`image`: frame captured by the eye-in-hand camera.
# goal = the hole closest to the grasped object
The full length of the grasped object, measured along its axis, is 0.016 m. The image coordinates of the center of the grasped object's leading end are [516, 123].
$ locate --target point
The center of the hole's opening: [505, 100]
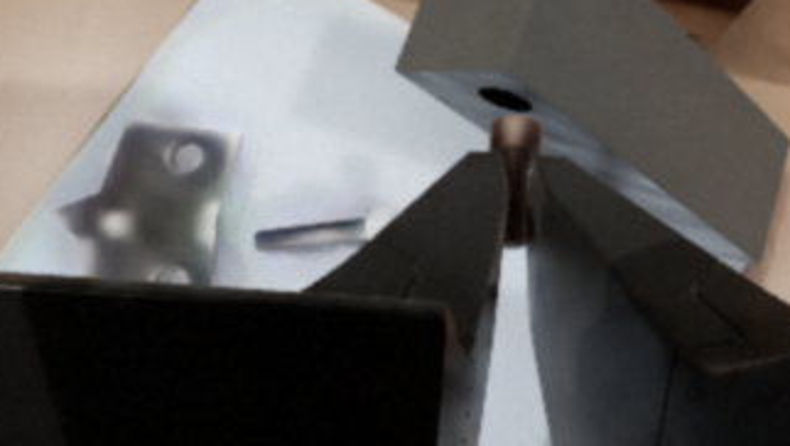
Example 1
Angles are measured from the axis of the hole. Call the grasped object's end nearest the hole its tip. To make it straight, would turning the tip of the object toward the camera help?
Yes

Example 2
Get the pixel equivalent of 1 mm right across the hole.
7.6

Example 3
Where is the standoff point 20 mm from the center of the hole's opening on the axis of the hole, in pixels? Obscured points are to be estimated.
[455, 242]

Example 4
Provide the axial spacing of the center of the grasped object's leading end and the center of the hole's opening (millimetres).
2.7 mm

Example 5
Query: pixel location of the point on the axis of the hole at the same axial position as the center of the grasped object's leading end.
[498, 118]

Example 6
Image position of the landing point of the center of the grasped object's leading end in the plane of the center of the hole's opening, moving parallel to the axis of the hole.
[522, 104]

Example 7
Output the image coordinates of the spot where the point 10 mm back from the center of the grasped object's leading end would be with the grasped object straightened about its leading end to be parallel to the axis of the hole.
[491, 194]
